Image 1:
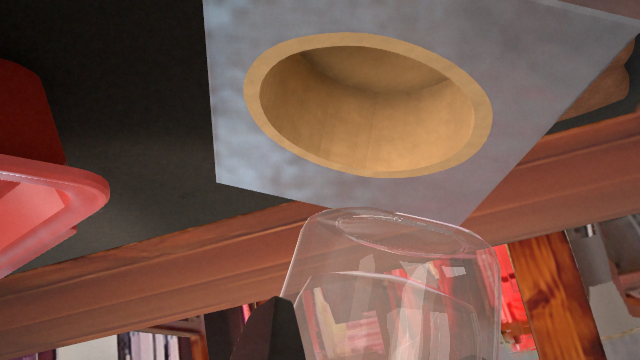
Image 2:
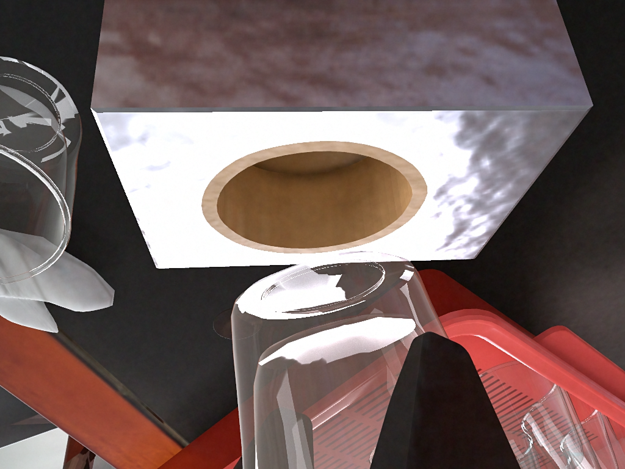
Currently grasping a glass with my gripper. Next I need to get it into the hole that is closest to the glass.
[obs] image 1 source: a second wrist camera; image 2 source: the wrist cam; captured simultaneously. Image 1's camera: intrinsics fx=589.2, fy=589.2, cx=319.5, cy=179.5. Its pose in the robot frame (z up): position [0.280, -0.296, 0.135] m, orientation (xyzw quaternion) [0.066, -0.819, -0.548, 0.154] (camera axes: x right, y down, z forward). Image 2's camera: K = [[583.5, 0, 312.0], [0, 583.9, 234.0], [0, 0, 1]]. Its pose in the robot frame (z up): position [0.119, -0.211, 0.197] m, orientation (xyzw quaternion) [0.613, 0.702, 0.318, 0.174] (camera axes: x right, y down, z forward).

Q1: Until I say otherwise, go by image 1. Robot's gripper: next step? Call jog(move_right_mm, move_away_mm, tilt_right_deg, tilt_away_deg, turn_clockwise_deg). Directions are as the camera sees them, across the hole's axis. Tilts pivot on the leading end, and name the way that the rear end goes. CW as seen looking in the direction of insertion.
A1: jog(-13.5, -1.7, 2, -8, 0)
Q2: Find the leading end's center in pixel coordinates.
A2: [401, 233]
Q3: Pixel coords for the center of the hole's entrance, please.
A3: [363, 117]
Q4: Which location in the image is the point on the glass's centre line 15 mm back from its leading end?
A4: [390, 296]
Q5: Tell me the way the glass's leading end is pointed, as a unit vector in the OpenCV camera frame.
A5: [0.21, -0.92, 0.32]
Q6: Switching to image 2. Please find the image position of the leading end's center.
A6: [325, 285]
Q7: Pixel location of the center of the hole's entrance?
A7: [314, 206]
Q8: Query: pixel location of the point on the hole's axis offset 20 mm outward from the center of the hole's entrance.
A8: [319, 271]
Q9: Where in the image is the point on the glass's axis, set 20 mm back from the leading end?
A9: [344, 366]
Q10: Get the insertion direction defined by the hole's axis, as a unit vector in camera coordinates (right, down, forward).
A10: [-0.07, -0.89, 0.45]
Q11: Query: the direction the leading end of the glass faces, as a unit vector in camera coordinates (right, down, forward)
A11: [-0.20, -0.89, 0.42]
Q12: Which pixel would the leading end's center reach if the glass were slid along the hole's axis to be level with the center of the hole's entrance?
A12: [317, 181]
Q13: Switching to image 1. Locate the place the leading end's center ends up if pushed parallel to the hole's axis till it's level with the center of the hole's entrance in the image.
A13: [415, 129]
